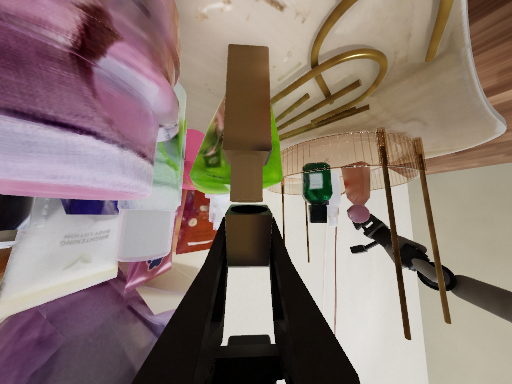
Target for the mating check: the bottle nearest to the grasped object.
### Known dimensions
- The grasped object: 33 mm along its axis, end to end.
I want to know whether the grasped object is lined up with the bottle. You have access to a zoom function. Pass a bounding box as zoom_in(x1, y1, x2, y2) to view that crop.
zoom_in(200, 180, 300, 280)
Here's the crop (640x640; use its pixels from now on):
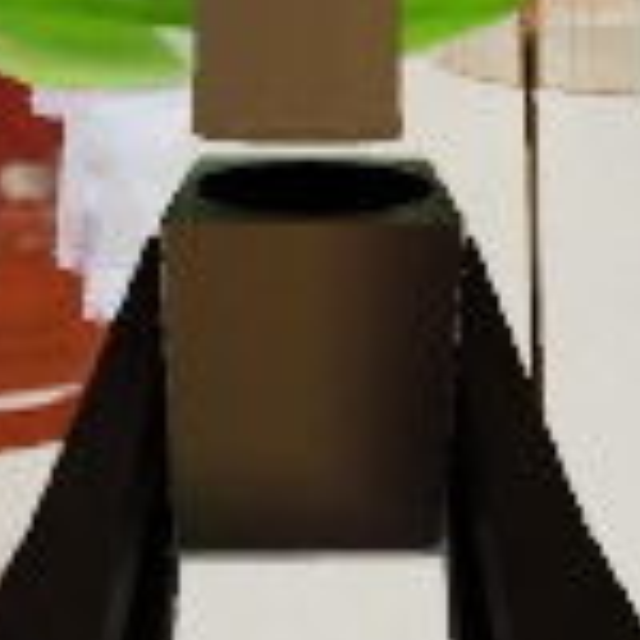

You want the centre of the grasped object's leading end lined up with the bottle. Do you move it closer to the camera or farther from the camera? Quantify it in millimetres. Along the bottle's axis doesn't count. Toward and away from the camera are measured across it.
Hard to tell from this view: probably between 4.0 mm closer and 26.0 mm farther. A closer look or another angle would help.

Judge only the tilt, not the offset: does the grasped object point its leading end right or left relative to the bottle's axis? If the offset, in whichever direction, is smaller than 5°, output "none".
none

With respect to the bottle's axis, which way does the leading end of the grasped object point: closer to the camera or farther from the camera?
closer

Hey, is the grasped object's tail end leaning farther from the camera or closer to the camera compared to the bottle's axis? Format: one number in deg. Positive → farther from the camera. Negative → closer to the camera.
15.6

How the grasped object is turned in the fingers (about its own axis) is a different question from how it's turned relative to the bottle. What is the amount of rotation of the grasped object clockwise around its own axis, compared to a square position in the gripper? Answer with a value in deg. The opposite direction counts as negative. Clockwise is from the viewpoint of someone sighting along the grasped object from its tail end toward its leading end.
0.4

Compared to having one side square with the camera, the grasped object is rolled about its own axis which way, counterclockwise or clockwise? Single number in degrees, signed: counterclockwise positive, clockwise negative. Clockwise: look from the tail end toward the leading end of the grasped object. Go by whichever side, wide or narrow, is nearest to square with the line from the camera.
-0.1
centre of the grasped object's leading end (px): (313, 184)
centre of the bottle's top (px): (299, 137)
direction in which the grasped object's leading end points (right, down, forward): [0.02, -0.99, -0.11]
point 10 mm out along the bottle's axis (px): (298, 230)
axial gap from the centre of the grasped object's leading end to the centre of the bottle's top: 5.2 mm
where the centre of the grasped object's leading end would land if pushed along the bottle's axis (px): (314, 134)
